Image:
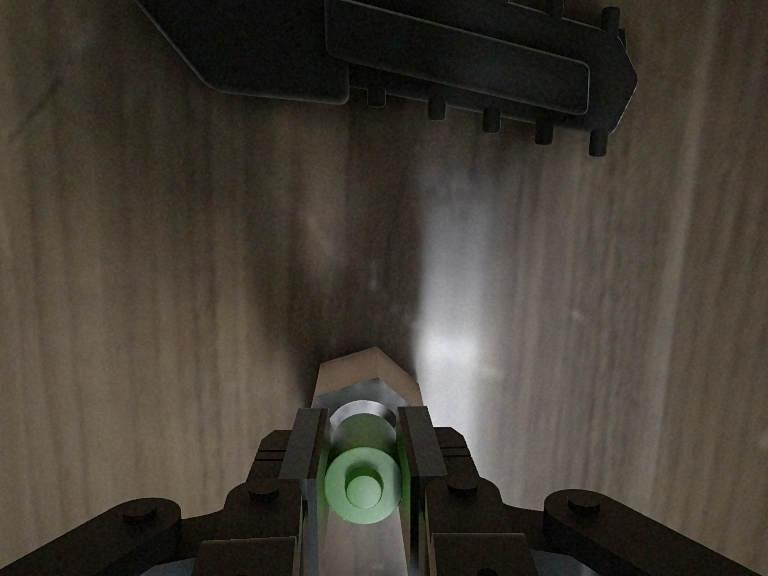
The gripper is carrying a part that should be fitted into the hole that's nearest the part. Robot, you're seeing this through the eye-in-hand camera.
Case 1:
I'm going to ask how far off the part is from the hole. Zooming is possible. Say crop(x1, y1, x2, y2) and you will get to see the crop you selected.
crop(230, 380, 410, 560)
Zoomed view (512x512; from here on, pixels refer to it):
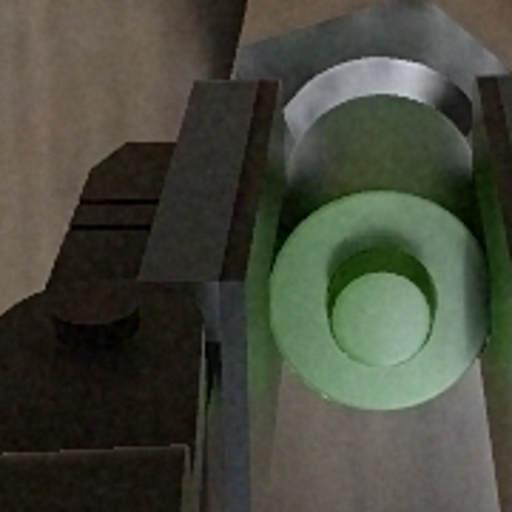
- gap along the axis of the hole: 3.9 mm
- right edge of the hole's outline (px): (491, 162)
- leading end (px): (382, 187)
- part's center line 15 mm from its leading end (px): (381, 252)
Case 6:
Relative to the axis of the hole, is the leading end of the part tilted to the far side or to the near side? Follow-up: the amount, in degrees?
far side, 6 degrees
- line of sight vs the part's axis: 19 degrees
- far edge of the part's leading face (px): (381, 281)
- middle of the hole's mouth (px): (380, 162)
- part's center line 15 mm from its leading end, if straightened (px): (381, 272)
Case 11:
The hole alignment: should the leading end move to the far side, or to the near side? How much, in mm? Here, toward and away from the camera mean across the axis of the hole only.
near side, 0.4 mm
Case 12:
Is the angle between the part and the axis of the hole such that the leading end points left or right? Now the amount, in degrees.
0 degrees
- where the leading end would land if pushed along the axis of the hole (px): (382, 167)
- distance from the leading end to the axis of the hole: 0.5 mm
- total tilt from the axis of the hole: 6 degrees
